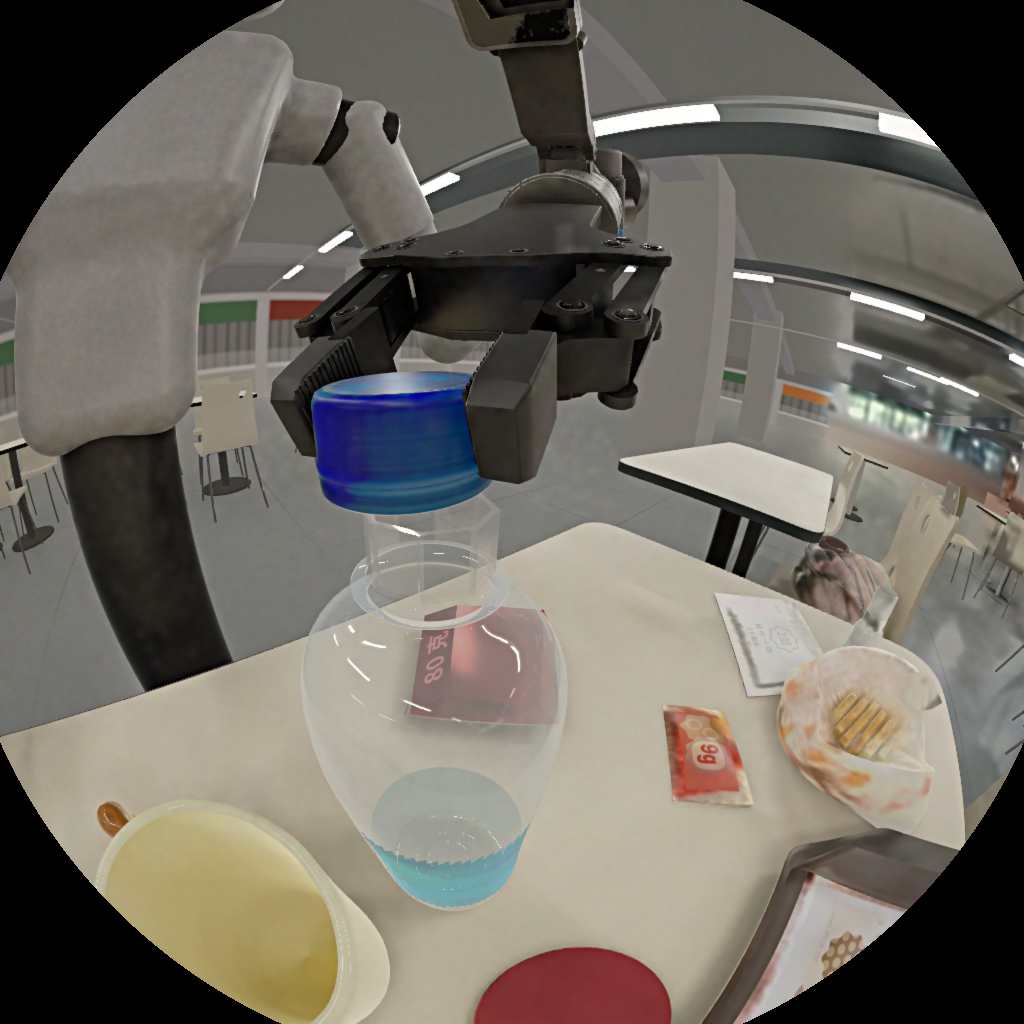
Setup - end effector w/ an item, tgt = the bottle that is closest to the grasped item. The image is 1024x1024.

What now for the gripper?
Swing the item's top 4 degrees to the right and 5 degrees away from the viewer, pivoting on its bottom. Move the item 4.1 mm to the right. Then push it straight on.
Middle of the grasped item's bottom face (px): (407, 476)
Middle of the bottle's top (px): (429, 505)
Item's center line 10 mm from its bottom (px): (403, 421)
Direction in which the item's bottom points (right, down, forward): [-0.04, 0.89, 0.46]
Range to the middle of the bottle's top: 7.3 cm
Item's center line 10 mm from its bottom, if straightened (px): (408, 420)
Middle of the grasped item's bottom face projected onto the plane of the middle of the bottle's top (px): (407, 506)
